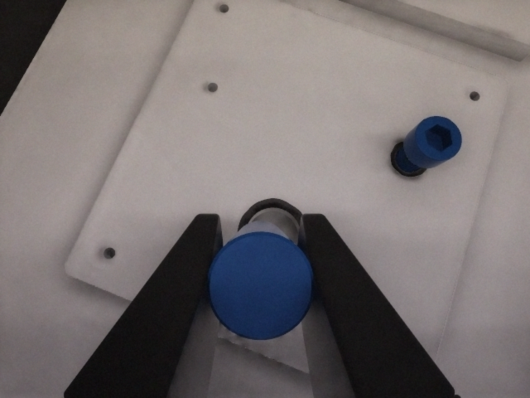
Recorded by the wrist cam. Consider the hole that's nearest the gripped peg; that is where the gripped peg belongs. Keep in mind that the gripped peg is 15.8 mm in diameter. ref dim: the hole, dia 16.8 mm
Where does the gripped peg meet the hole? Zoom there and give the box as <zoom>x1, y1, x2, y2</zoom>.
<zoom>190, 150, 360, 320</zoom>
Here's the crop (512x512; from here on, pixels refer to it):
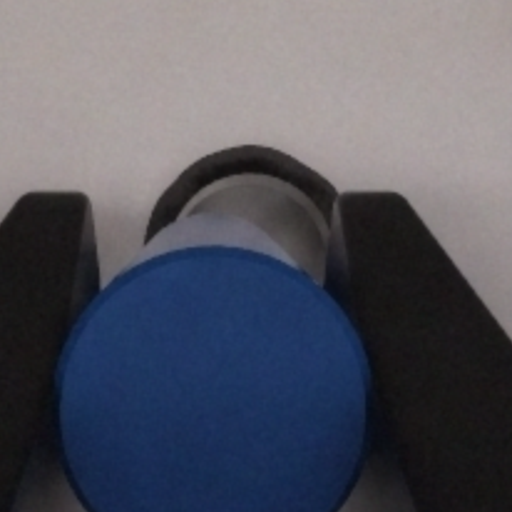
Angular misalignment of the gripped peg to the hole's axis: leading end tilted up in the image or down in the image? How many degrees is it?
Up, 9 degrees
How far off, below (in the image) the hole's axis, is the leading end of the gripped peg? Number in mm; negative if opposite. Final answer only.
4.2
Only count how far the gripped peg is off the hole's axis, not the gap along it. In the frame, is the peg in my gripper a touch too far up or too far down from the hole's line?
down
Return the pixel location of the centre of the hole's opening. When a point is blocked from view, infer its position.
(251, 255)
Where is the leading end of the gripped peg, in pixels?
(211, 295)
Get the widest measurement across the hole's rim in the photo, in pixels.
169 px
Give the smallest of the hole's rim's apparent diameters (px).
165 px
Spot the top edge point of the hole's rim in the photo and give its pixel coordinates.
(251, 171)
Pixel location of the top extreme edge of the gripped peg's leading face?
(212, 212)
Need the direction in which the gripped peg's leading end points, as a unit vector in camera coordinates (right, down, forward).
[-0.02, 0.03, 1.00]
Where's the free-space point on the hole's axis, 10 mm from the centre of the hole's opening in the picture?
(255, 245)
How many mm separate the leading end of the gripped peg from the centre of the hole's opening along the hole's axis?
Hard to tell from nearly end-on: about 0 to 12 mm. A side view would help.
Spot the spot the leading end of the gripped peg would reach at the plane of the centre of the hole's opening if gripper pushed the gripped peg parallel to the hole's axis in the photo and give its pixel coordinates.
(211, 297)
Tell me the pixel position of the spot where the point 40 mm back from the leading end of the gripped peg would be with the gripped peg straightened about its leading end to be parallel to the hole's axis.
(210, 260)
